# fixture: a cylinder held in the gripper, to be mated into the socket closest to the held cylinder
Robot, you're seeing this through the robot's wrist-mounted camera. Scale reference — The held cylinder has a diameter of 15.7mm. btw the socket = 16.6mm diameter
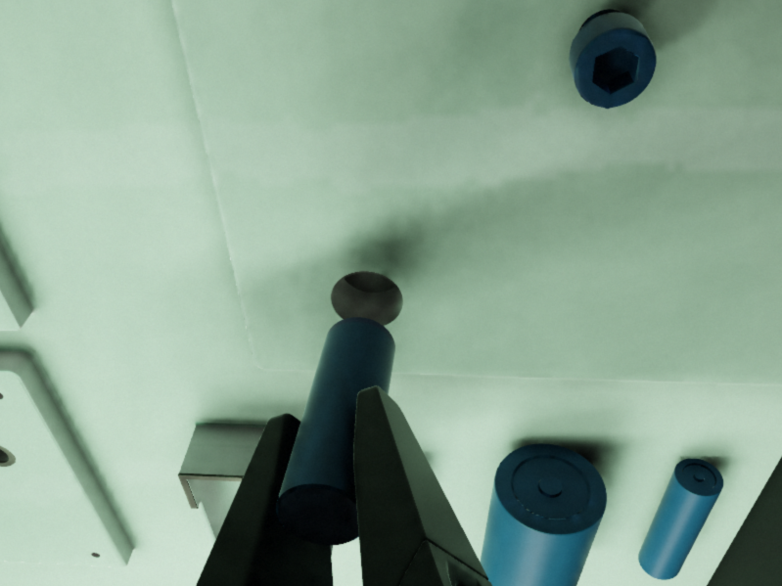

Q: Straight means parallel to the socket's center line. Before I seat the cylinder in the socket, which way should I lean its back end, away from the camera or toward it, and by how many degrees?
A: Away from the camera, by 6 degrees.
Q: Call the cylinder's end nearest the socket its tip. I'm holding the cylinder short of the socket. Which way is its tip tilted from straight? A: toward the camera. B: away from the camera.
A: B
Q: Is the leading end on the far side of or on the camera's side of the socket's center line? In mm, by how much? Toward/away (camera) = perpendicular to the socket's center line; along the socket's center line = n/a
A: Far side, 1.8 mm
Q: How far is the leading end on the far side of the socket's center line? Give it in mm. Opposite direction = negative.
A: 1.8
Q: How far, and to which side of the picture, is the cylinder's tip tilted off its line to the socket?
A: 3° to the right
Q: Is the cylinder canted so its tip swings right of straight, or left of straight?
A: Right
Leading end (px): (360, 345)
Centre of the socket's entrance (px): (366, 300)
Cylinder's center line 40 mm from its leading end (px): (330, 478)
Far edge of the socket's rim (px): (362, 327)
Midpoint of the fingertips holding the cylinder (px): (333, 413)
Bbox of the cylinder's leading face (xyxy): [325, 315, 395, 372]
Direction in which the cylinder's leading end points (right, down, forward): [0.12, -0.62, 0.78]
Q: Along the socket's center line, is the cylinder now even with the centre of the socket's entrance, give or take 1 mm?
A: No
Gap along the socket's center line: 13.4 mm
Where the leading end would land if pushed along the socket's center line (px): (366, 306)
